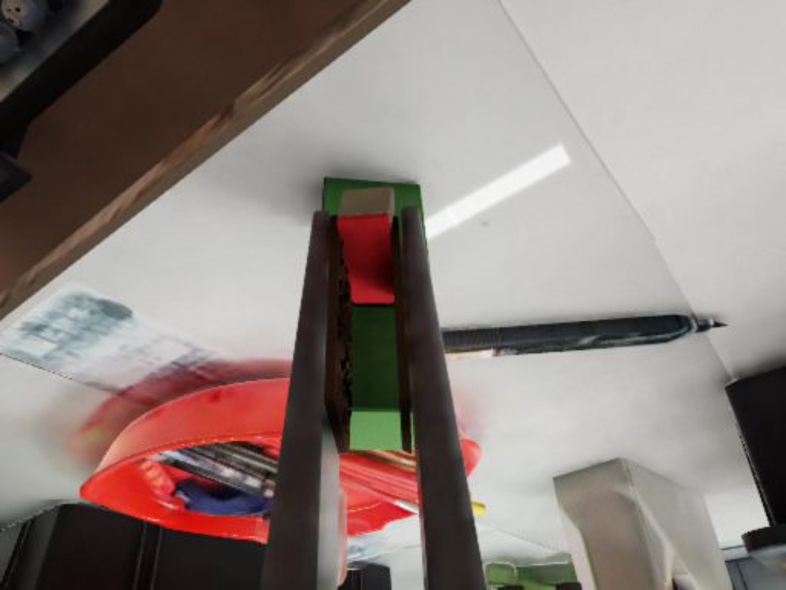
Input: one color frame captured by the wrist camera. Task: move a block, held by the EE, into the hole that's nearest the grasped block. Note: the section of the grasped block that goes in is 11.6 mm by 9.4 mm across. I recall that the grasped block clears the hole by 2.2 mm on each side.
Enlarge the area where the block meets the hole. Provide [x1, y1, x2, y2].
[240, 160, 510, 430]
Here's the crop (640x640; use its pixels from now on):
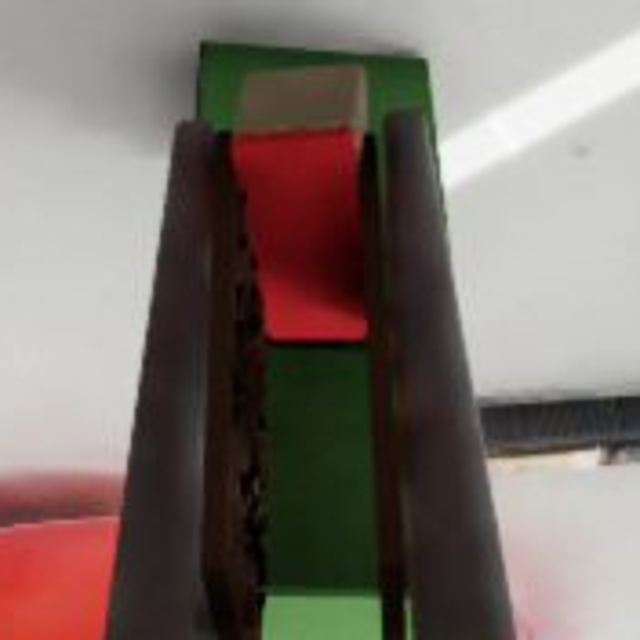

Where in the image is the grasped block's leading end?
[321, 308]

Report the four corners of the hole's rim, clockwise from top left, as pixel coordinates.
[240, 257], [365, 263], [371, 351], [240, 345]

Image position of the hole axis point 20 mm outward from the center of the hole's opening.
[325, 196]

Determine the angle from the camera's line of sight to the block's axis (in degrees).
36°

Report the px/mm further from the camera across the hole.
6.4

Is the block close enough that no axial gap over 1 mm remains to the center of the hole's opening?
no

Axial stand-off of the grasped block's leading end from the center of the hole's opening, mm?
10.9 mm

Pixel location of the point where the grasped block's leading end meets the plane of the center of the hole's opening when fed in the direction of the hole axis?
[309, 362]

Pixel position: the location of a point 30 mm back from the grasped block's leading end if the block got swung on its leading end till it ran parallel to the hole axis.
[360, 120]

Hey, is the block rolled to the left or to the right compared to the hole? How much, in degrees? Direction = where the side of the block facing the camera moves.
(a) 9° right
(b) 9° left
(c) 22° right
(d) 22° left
b

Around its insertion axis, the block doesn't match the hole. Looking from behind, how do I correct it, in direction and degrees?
Counter-clockwise by 9°

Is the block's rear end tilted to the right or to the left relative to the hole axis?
left

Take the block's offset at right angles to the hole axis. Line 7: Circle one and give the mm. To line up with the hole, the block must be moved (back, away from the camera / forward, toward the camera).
Back, away from the camera, 8.7 mm

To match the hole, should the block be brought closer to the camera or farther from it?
Farther

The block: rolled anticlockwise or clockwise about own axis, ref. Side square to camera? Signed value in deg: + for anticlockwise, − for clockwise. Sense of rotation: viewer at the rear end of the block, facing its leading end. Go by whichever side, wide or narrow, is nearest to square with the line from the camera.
-13

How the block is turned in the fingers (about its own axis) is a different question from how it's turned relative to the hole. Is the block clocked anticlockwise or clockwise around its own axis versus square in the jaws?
clockwise

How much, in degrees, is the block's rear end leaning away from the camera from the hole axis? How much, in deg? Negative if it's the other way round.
-4
